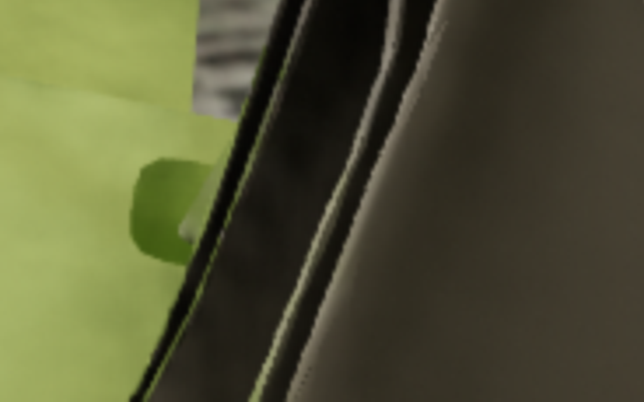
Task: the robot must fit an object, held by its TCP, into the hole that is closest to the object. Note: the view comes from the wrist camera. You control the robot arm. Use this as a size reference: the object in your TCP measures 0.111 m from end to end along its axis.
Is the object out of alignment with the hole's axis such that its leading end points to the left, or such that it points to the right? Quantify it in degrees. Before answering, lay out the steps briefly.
Leading end at (220, 239)
10 mm back along its center line: (281, 149)
If it were straight, that would be at (266, 170)
The difference has a component of 14.9 px to the right
At about 16.68 px/mm, that's 14.9 / 16.68 = 0.9 mm
Its rear end leans asin(0.9 / 10) = 5° that way, so its leading end points to the left
Final answer: left, 5°

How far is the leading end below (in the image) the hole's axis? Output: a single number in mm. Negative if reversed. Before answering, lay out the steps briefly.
Leading end at (220, 239), hole at (198, 214)
Gap along the axis ≈ 3.2 mm
Pushed straight in, it lands at (206, 260)
Its miss has a component of 44.0 px toward the bottom of the picture
Scale that way ≈ 15.11 px/mm
Offset = 44.0 / 15.11 = 2.9 mm
Final answer: +2.9

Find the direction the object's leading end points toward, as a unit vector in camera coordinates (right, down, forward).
[-0.43, 0.68, 0.60]

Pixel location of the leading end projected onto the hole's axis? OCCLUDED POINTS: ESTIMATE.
(212, 193)
